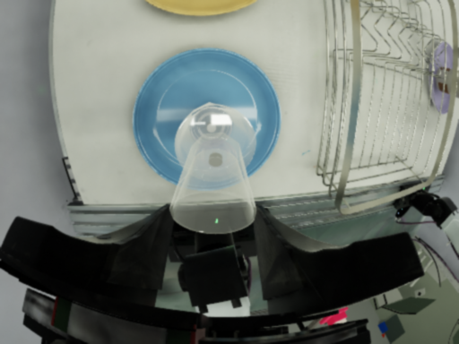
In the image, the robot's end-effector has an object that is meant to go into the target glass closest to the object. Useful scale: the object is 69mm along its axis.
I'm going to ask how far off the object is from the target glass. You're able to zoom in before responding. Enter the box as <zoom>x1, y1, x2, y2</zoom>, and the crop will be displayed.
<zoom>130, 60, 310, 240</zoom>
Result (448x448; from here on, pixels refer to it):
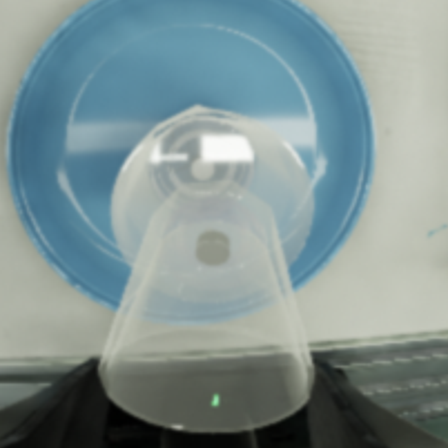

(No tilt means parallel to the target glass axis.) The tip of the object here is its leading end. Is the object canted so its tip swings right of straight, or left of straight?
Right

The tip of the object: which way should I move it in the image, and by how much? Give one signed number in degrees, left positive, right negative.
10.8°

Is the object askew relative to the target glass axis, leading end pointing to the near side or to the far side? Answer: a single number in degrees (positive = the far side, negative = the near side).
-18.2

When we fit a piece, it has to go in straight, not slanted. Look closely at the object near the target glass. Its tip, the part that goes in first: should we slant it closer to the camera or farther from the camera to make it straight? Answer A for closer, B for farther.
B

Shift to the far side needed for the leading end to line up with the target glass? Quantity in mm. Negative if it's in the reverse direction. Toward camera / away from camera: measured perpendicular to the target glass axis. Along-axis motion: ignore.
-0.3

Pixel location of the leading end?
[214, 226]

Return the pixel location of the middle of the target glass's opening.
[214, 214]

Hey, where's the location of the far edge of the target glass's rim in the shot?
[233, 296]

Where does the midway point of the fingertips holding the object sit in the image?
[207, 355]

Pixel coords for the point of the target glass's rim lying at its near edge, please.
[192, 120]

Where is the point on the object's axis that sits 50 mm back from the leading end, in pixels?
[208, 336]

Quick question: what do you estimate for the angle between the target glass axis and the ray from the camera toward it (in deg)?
21.7°

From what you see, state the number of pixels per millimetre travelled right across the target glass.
2.5

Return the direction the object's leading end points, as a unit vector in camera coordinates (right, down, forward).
[-0.01, -0.75, 0.67]

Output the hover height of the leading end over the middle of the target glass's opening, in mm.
11.2 mm

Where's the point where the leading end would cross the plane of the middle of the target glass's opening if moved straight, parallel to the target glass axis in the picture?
[211, 216]
